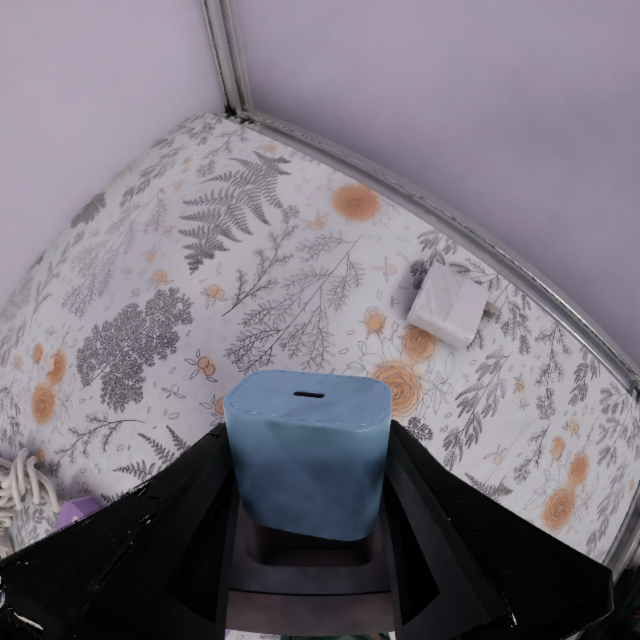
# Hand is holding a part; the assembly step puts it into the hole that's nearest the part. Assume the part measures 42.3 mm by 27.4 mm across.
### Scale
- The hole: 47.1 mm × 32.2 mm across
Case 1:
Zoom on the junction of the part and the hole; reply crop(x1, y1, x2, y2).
crop(210, 330, 500, 620)
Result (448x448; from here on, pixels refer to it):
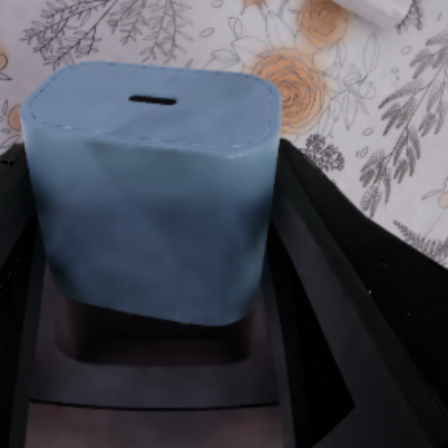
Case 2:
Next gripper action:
Tilt the part's rear end 6° farther from the camera, pivoting on its leading end. Turn it 13° counterclockwise, as seen from its rear end. Then push it straight in.
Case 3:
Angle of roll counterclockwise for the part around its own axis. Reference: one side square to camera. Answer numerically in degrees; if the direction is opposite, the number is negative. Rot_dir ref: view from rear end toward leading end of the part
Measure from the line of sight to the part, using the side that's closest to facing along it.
-15
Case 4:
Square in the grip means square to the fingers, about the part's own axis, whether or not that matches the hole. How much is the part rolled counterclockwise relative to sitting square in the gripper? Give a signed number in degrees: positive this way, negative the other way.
-13
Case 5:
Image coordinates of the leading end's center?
[159, 311]
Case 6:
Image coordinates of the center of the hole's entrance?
[158, 313]
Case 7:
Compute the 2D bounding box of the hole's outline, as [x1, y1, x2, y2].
[52, 267, 265, 366]
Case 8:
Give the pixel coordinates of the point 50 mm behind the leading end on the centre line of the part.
[153, 136]
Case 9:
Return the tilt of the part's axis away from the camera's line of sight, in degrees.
37°
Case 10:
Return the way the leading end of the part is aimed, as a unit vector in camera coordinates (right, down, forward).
[0.01, 0.97, 0.26]
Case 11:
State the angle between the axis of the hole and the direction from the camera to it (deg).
42°
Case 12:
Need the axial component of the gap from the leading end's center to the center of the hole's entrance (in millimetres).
0.6 mm
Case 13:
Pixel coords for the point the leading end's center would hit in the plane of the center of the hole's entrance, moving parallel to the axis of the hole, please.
[159, 313]
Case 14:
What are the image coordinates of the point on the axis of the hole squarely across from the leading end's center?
[158, 311]
